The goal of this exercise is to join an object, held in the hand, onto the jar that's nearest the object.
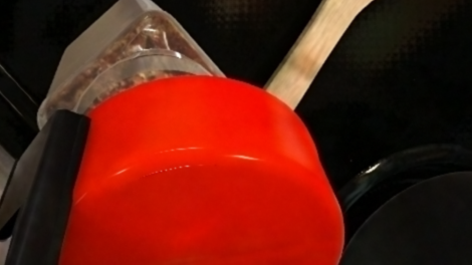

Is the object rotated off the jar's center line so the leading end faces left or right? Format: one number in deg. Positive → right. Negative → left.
9

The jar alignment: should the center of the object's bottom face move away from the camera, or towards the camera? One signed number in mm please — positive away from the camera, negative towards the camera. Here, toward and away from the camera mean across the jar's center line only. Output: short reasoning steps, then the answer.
Leading end at [189, 184], jar at [163, 161]
Gap along the axis ≈ 25.3 mm
Pushed straight on, it lands at [173, 144]
Its miss has a component of 12.5 px towards the camera
Scale that way ≈ 3.41 px/mm
Offset = 12.5 / 3.41 = 3.7 mm
Answer: 3.7

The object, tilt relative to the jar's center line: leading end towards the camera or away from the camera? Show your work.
If it were straight, the object would be seen about 27° from end-on
It's seen about 44° from end-on
Its tail end leans 44 - 27 = 17° away from the camera, so its leading end points towards the camera
Answer: towards

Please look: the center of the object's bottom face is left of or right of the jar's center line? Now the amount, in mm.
right, 4.0 mm
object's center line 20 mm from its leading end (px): [198, 260]
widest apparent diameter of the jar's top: 189 px
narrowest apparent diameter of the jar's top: 172 px
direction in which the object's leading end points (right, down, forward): [-0.12, -0.53, 0.84]
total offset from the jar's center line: 5.4 mm
